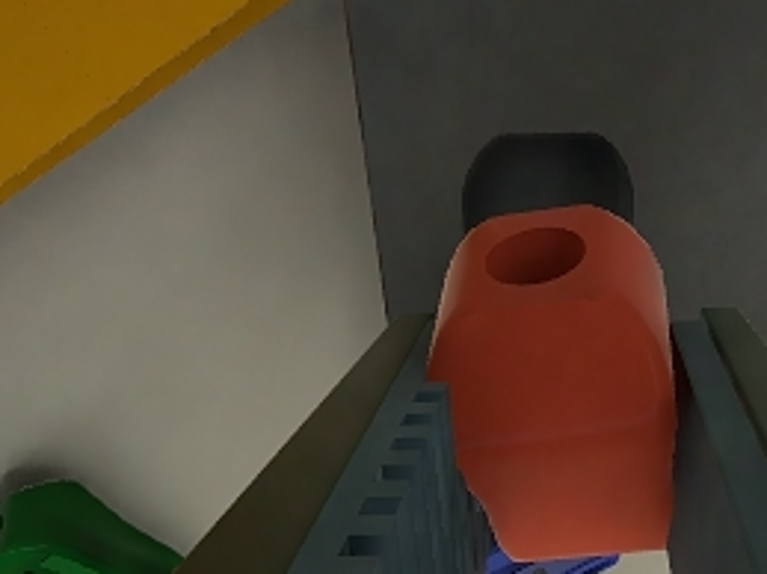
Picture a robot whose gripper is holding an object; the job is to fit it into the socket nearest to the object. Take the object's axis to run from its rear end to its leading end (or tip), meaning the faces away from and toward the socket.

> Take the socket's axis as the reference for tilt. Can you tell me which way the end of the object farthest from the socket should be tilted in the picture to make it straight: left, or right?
Right

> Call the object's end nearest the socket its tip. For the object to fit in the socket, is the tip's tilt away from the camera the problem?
No

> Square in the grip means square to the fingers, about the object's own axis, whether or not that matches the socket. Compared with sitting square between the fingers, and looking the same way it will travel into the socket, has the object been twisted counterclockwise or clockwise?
counterclockwise

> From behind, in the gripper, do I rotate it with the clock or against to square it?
with

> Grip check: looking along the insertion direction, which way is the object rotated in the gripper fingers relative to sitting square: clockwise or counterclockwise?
Counterclockwise

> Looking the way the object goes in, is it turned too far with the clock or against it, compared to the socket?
Against it

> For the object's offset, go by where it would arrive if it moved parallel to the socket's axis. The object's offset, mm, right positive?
-0.8 mm

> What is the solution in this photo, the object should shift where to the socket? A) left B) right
B

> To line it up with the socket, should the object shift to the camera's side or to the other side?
the other side

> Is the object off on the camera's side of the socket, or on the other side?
the camera's side
